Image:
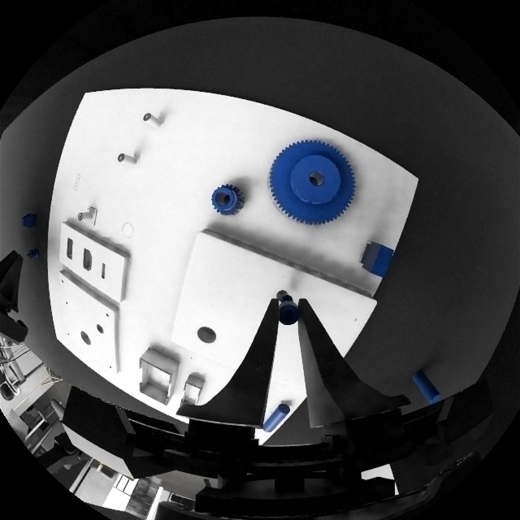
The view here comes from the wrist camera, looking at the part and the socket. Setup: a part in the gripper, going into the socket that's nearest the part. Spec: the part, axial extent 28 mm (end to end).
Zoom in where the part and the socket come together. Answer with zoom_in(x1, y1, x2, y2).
zoom_in(240, 240, 340, 340)
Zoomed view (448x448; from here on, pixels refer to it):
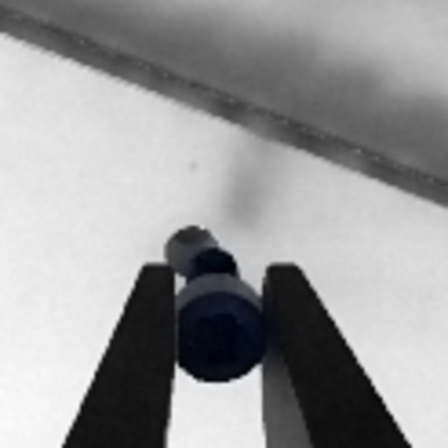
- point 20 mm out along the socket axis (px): (196,305)
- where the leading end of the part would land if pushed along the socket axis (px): (209,252)
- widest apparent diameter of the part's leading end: 53 px
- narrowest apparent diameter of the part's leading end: 49 px
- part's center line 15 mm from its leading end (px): (215,303)
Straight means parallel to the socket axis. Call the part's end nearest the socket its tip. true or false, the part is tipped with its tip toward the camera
false
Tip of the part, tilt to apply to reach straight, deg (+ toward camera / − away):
6°
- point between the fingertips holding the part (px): (208,285)
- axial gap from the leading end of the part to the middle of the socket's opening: 0.008 m
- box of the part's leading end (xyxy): [185, 246, 237, 295]
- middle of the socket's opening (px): (192,252)
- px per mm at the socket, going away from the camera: 5.6
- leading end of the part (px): (211,271)
